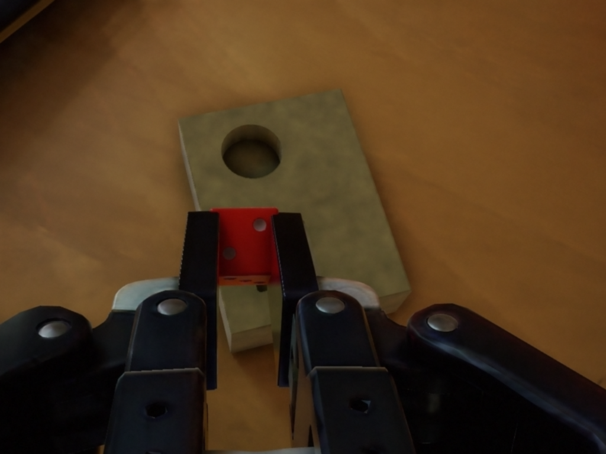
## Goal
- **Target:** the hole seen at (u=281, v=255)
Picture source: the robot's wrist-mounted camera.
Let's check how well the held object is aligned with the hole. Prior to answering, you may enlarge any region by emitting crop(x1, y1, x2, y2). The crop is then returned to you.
crop(100, 100, 360, 360)
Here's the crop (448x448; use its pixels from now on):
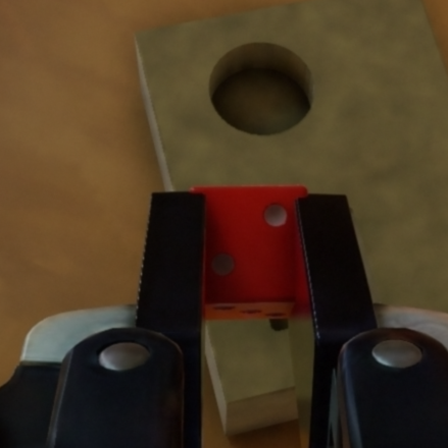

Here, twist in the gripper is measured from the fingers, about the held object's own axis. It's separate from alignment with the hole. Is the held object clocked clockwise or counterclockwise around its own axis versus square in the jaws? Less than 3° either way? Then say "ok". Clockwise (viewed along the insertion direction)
ok

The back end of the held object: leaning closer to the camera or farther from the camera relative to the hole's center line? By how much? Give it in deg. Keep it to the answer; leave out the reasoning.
closer, 10°

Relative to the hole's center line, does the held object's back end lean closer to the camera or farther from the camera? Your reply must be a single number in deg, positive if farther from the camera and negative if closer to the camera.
-10

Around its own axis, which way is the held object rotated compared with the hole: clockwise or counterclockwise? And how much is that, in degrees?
clockwise, 13°

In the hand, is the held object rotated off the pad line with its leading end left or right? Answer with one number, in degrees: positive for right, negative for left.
+1

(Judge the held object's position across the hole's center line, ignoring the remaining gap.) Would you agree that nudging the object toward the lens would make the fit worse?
Yes

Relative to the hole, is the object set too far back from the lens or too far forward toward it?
Too far forward toward the lens, 13 mm.
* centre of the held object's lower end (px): (248, 265)
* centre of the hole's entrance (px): (313, 267)
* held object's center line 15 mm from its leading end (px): (249, 243)
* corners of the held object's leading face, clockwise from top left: (192, 212), (301, 211), (305, 318), (193, 321)
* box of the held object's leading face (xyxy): [192, 211, 305, 321]
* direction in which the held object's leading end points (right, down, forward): [-0.09, 0.23, 0.97]
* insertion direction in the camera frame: [-0.10, 0.39, 0.92]

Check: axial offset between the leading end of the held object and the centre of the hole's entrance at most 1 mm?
no
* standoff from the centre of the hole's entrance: 32 mm
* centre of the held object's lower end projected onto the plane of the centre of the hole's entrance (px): (243, 333)
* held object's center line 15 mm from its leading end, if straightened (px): (250, 224)
